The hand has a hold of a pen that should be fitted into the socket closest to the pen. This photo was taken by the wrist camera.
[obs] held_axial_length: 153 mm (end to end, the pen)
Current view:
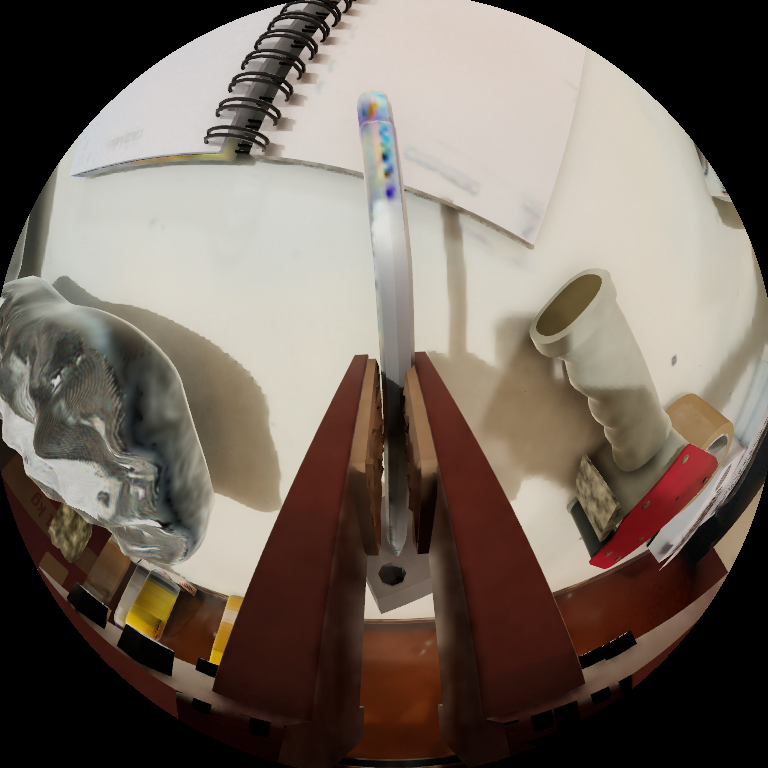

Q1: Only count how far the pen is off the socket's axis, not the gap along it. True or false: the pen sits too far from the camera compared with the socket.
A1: True

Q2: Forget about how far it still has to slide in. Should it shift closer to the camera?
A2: Yes

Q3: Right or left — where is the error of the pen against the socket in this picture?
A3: Right
